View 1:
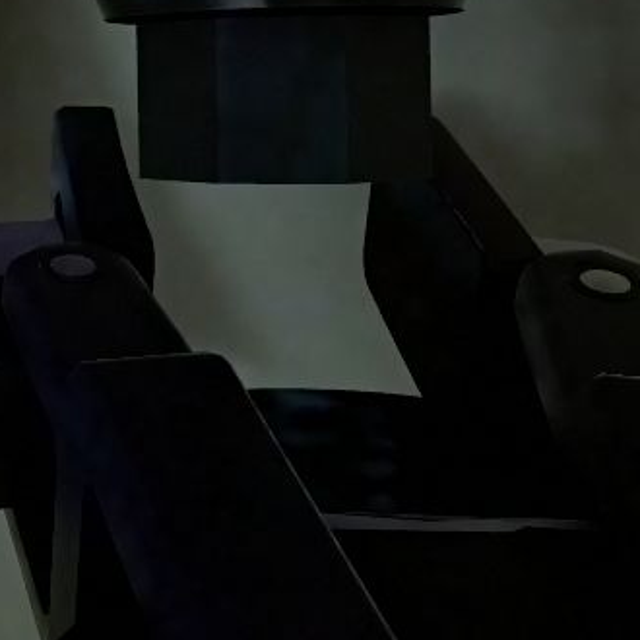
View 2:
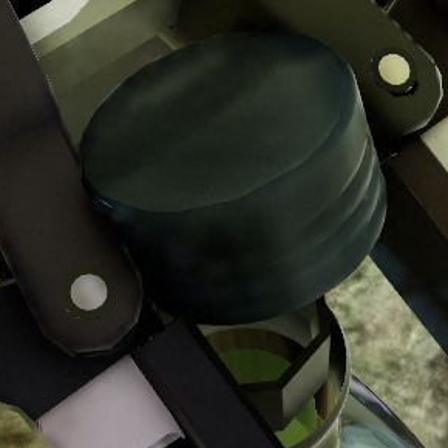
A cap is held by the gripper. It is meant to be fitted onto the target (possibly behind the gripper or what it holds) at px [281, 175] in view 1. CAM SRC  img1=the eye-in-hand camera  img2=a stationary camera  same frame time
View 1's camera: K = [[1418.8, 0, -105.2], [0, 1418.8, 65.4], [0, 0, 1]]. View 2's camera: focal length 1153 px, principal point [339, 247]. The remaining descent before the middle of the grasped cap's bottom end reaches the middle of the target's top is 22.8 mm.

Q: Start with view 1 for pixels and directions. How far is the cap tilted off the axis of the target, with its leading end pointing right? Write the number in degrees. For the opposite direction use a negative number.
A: -1.0

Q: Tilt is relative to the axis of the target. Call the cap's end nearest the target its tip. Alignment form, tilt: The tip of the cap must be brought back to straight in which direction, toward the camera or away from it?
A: The tip must be brought back 20.7° toward the camera.

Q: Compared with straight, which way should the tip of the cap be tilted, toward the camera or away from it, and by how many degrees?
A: Toward the camera, 20.7°

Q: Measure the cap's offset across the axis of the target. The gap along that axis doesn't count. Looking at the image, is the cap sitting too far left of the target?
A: No

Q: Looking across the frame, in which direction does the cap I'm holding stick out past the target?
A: To the right.

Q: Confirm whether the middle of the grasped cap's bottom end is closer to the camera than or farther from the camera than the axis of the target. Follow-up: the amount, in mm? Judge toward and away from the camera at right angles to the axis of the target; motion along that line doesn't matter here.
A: Farther, 3.1 mm

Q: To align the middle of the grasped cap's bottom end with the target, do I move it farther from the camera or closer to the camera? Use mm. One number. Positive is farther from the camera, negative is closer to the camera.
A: -3.1
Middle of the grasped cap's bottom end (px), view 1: [306, 416]
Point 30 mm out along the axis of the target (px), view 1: [288, 502]
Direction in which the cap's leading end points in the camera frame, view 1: [0.06, -0.93, 0.36]
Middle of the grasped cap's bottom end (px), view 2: [257, 224]
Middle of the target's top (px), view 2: [235, 311]
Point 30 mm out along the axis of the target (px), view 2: [225, 186]
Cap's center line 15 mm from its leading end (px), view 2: [218, 129]
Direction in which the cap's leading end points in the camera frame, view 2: [0.24, 0.69, 0.68]
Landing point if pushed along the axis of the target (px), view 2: [260, 314]
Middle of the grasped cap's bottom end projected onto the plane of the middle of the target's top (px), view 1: [301, 173]

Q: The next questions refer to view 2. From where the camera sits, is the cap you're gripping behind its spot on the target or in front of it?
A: In front

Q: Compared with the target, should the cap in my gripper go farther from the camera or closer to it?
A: It should go farther from the camera.
